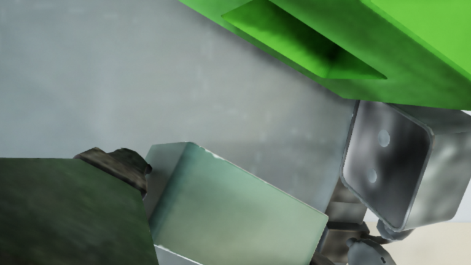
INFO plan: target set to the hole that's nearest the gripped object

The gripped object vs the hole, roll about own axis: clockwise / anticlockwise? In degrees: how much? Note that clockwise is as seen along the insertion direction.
clockwise, 2°

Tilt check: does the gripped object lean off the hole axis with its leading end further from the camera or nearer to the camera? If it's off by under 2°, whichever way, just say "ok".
further

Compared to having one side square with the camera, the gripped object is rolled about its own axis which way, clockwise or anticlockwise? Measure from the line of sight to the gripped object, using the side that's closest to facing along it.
clockwise

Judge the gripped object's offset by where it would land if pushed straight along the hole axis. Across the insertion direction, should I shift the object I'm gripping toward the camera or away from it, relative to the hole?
I should shift it away from the camera.

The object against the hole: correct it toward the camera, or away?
away
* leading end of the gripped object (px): (235, 177)
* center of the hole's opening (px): (298, 45)
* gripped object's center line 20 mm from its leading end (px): (199, 252)
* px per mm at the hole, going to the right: 3.7
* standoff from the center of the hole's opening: 38.6 mm
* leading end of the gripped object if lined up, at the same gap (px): (236, 174)
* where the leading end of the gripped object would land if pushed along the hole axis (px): (303, 34)
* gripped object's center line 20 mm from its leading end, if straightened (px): (200, 250)
